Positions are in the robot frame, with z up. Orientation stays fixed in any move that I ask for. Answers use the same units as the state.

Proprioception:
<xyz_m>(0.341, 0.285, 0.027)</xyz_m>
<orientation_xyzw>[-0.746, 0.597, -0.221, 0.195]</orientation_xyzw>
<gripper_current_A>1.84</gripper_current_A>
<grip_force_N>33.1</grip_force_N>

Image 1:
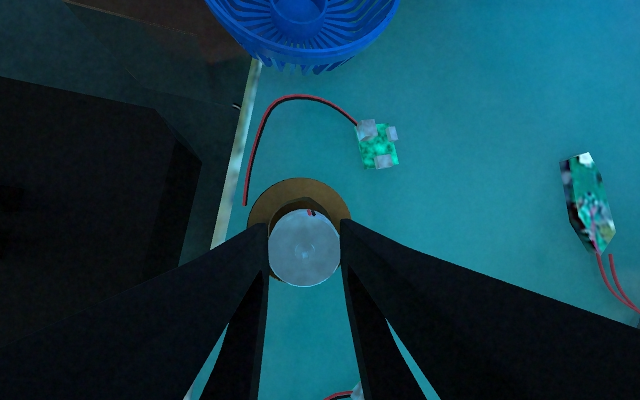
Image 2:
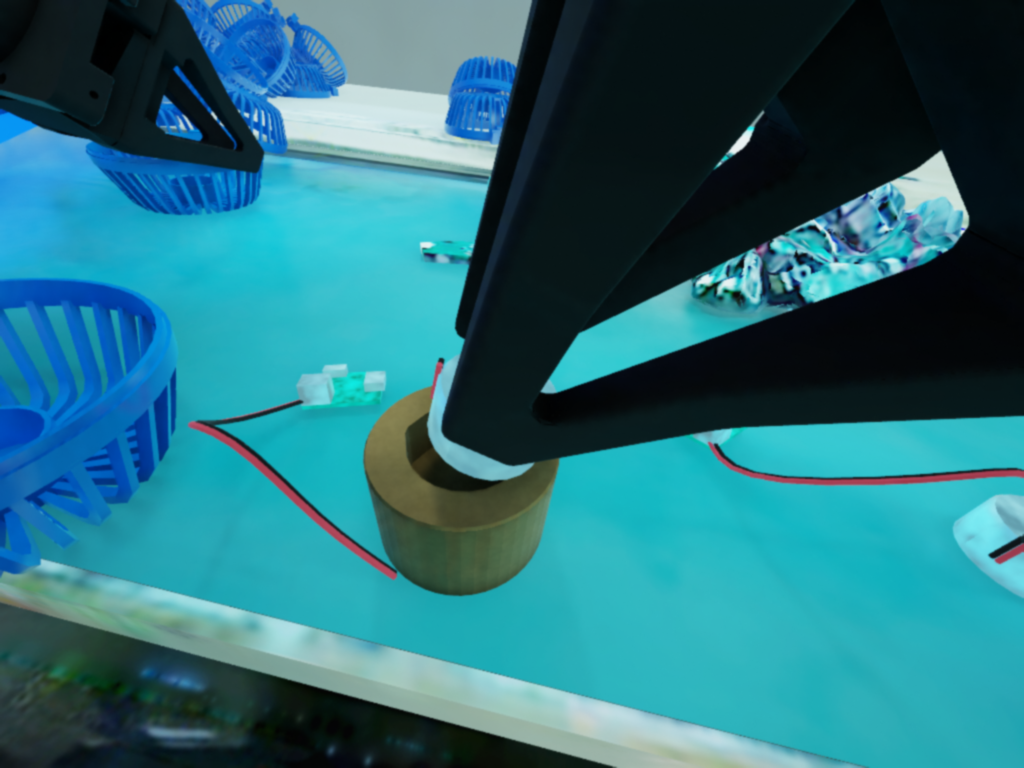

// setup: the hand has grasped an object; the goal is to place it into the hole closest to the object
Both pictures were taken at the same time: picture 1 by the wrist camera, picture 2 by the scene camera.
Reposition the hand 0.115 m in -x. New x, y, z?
(0.226, 0.285, 0.027)
